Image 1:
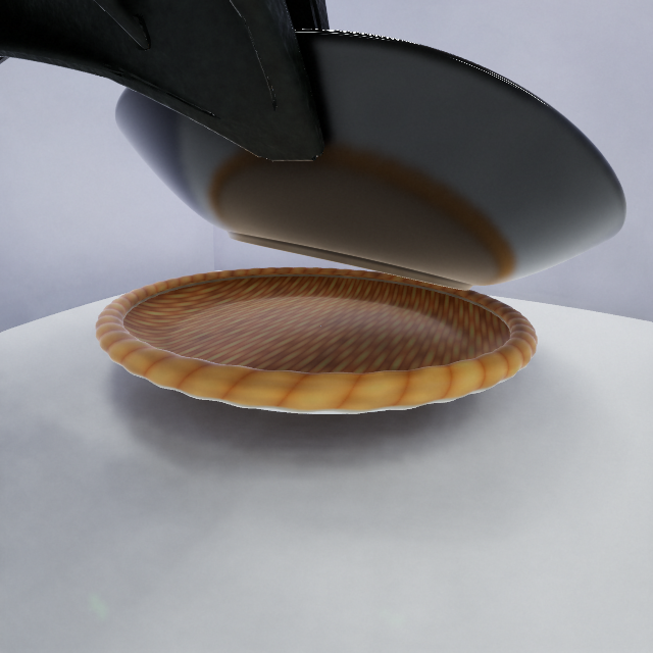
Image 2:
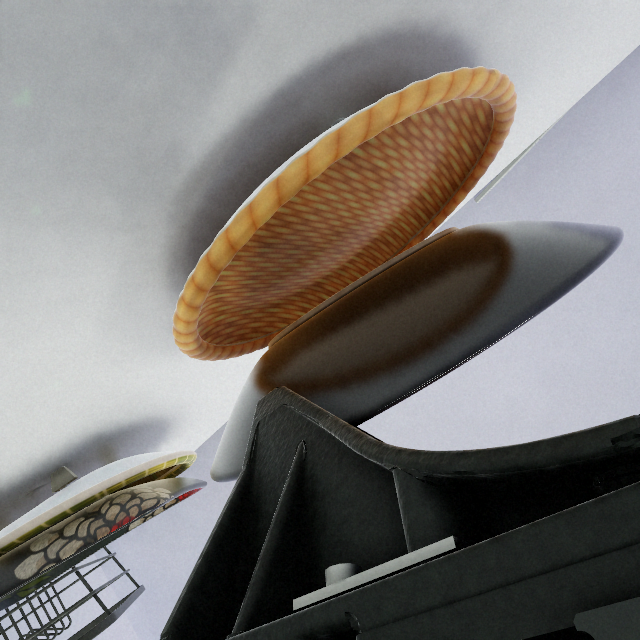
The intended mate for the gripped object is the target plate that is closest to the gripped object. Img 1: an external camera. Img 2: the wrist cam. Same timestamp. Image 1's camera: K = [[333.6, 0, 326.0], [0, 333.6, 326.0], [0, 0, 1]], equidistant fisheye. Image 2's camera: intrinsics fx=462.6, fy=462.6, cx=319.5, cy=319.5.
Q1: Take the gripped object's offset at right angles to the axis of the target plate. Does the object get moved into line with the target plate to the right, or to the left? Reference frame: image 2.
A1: right

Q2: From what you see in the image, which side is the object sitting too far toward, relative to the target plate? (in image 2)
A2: The left

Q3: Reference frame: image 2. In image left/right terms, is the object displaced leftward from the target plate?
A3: Yes

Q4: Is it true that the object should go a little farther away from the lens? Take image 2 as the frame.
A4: No

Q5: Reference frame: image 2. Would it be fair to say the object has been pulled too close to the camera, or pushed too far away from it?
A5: pushed

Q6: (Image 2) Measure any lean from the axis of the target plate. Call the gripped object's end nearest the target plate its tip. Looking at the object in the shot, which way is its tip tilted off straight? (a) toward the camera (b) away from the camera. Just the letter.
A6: a

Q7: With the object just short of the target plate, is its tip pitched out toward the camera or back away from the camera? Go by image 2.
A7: Out toward the camera

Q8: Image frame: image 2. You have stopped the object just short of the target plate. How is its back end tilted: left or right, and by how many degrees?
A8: Left, 5°

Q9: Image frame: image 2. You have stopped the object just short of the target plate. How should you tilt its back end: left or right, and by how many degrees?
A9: Right, 5°
